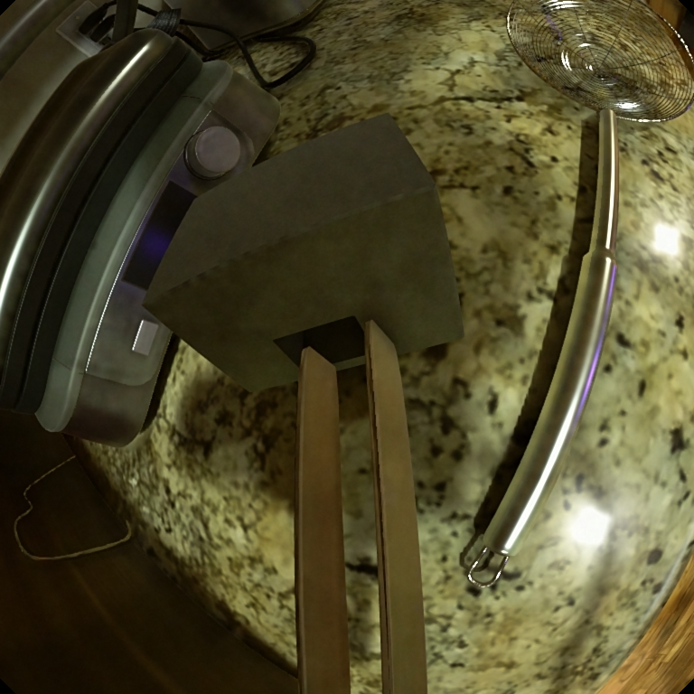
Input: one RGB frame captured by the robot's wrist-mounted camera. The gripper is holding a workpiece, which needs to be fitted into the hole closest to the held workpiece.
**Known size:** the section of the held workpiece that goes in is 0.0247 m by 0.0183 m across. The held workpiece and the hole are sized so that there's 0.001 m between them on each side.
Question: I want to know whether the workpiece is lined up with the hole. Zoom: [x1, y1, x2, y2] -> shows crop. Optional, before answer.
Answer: [110, 210, 530, 630]
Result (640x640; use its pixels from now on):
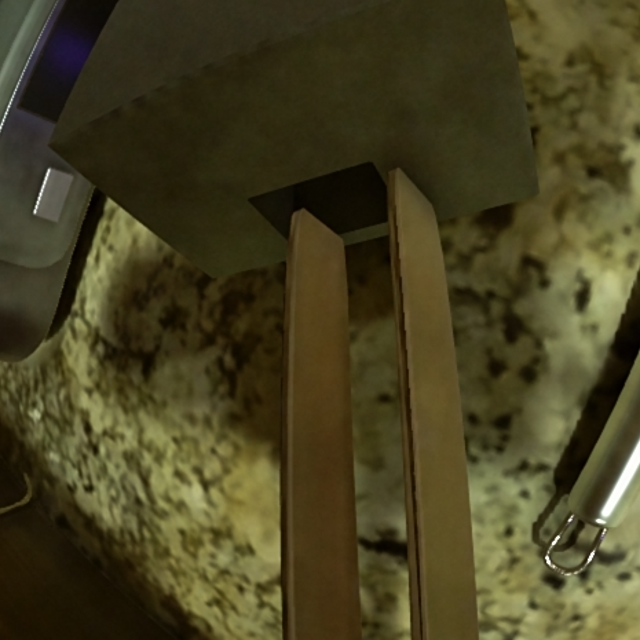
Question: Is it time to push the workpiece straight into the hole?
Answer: No. Turn the workpiece 11.1° clockwise, as seen from its back end. Move the workpiece 7.2 mm to the left. Then guide it straight in.
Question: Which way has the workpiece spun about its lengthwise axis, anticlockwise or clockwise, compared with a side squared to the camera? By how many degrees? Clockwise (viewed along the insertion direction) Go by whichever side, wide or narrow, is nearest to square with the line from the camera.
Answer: anticlockwise, 30.6°
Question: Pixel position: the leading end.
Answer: x=363, y=208
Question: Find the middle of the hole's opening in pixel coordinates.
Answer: x=327, y=208
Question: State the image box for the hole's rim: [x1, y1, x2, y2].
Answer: [246, 160, 404, 246]
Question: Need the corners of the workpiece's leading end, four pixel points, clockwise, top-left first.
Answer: x=290, y=210, x=396, y=164, x=434, y=207, x=335, y=244
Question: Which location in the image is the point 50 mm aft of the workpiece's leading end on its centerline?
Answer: x=374, y=463
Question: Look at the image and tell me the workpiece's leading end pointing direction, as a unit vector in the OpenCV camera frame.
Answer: [-0.03, -0.80, 0.59]
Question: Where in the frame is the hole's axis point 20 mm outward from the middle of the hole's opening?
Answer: x=330, y=297
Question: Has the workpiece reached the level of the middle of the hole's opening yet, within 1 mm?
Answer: yes
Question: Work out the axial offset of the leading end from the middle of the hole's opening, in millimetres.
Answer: 0.8 mm
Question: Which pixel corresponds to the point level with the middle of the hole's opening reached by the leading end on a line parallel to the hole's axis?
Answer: x=362, y=205
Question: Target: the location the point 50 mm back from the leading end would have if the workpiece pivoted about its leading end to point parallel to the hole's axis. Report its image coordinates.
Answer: x=382, y=463
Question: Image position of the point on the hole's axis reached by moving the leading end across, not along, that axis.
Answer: x=327, y=211
